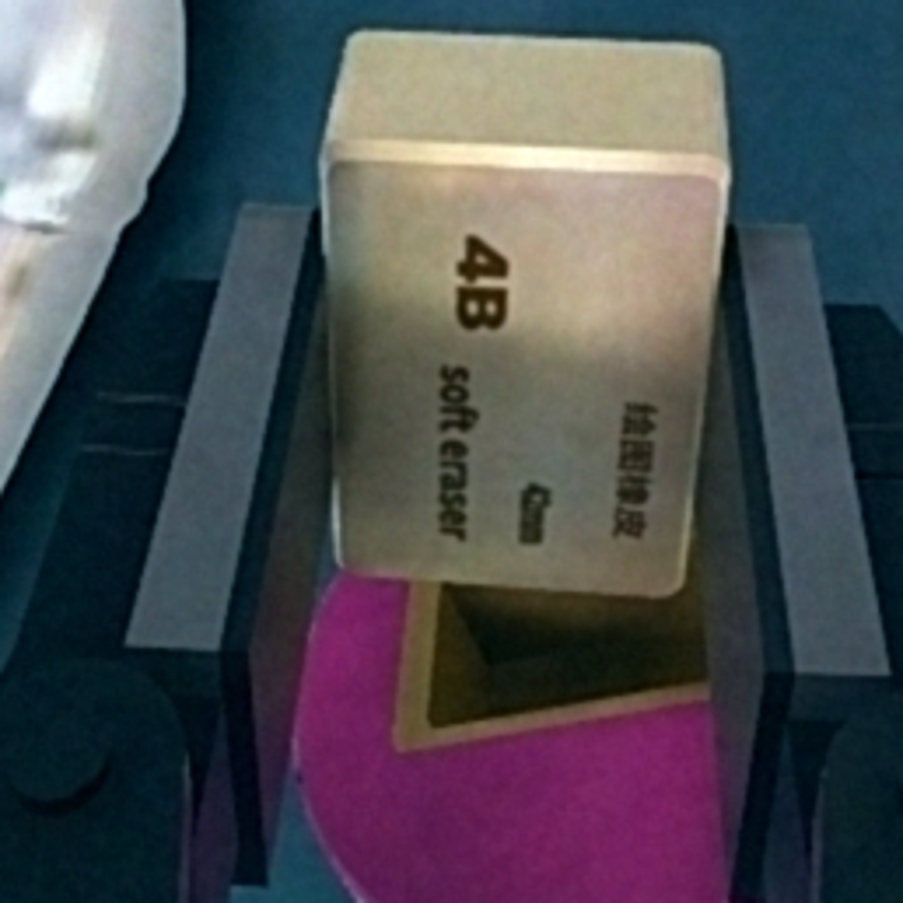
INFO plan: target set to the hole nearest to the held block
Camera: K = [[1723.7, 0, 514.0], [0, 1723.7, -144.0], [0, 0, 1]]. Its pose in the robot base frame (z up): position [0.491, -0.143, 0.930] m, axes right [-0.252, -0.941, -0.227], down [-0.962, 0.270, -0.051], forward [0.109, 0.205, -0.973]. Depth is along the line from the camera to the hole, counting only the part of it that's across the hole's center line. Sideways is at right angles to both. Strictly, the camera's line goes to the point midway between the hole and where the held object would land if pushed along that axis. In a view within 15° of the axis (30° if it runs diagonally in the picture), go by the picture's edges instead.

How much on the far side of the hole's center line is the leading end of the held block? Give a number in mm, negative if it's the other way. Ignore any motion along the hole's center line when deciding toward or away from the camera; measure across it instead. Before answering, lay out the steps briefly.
Leading end at (513, 526), hole at (588, 623)
Gap along the axis ≈ 18.9 mm
Pushed straight in, it lands at (588, 671)
Its miss has a component of 41.1 px towards the camera
Scale that way ≈ 9.69 px/mm
Offset = 41.1 / 9.69 = 4.2 mm
Answer: -4.2

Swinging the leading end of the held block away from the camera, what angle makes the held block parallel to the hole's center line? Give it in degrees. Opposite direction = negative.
-9

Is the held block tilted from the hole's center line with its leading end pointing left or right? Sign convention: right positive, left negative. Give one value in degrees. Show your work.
Leading end at (513, 526)
30 mm back along its center line: (518, 245)
If it were straight, that would be at (374, 255)
The difference has a component of 132.1 px right
At about 14.1 px/mm, that's 132.1 / 14.1 = 9.4 mm
Its back end leans asin(9.4 / 30) = 18° that way, so its leading end points left
Answer: -18

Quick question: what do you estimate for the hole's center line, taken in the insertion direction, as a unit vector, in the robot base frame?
[-0.83, 0.00, -0.56]

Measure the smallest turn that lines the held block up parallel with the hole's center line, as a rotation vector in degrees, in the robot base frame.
[-11, 1, 17]

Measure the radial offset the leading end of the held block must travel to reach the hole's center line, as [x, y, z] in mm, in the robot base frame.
[2.6, 0.1, -3.8]

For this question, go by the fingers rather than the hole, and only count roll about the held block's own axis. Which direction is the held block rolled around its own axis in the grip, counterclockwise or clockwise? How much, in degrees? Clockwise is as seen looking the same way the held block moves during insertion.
1 degree clockwise

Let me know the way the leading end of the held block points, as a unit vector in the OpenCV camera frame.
[-0.01, 0.86, 0.51]

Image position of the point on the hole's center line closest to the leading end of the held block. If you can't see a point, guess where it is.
(515, 479)

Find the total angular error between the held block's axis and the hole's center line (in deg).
20
